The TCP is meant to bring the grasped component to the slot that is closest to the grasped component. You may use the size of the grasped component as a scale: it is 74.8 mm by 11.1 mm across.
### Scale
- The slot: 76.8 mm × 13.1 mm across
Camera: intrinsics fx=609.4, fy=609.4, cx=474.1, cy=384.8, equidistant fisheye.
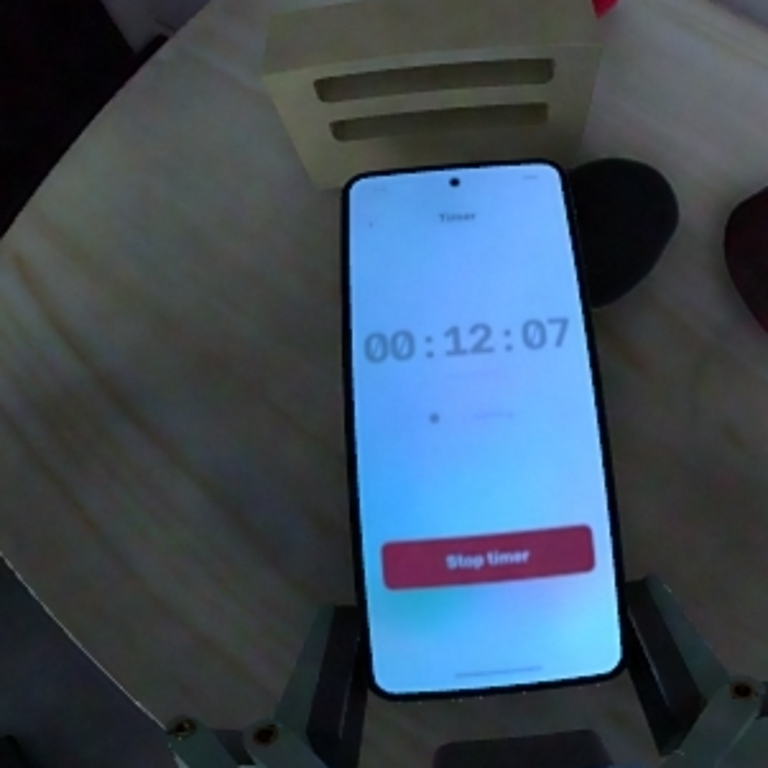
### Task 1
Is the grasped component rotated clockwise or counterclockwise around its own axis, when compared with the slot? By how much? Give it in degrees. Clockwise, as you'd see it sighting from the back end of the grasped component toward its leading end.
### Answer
clockwise, 1 deg

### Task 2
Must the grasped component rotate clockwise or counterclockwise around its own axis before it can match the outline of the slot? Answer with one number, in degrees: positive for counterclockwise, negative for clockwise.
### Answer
1

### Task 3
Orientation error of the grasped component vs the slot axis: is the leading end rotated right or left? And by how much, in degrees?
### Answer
left, 1 deg
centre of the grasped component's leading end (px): (453, 169)
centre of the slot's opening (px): (439, 120)
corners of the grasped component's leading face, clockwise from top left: (351, 171), (553, 155), (550, 172), (357, 187)
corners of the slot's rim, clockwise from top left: (327, 121), (550, 102), (546, 124), (335, 143)
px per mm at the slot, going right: 2.9
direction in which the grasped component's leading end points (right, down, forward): [-0.09, -0.97, 0.24]
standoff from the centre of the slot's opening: 21.5 mm
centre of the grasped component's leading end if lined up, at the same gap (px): (442, 170)
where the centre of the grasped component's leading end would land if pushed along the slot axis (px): (449, 119)
